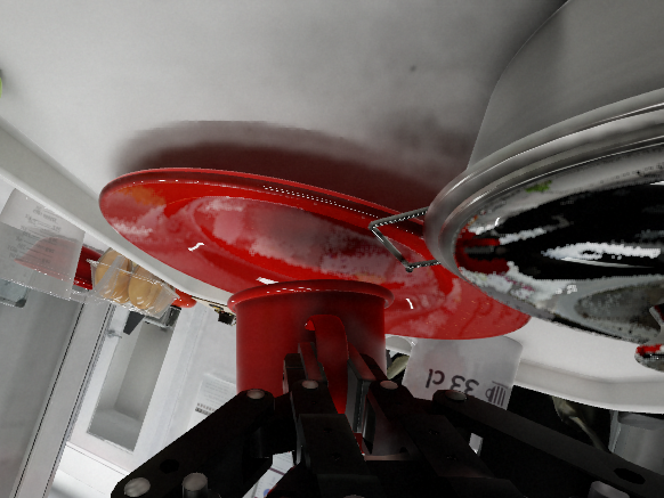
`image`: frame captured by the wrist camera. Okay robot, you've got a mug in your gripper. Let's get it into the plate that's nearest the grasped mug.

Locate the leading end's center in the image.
[307, 297]

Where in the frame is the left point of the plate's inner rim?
[130, 234]

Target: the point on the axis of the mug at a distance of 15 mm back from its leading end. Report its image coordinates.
[307, 323]

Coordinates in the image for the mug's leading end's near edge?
[315, 277]

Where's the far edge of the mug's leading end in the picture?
[301, 310]

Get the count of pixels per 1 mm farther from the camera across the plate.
0.3

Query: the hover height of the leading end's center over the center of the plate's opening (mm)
15.0

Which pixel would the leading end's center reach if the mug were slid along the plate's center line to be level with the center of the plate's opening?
[314, 273]

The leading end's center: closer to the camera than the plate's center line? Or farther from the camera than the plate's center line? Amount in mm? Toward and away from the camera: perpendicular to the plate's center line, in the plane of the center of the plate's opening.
Hard to tell from this view: probably between 37.0 mm closer and 23.0 mm closer. I'd look again from closer, or from another side.

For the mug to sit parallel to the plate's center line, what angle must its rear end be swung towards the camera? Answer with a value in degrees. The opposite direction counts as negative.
-1

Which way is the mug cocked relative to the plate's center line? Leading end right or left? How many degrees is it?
18° left

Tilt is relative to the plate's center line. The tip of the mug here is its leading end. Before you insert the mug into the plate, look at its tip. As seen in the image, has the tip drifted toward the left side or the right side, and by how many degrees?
The left side, 18 degrees

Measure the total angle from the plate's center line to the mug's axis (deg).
18
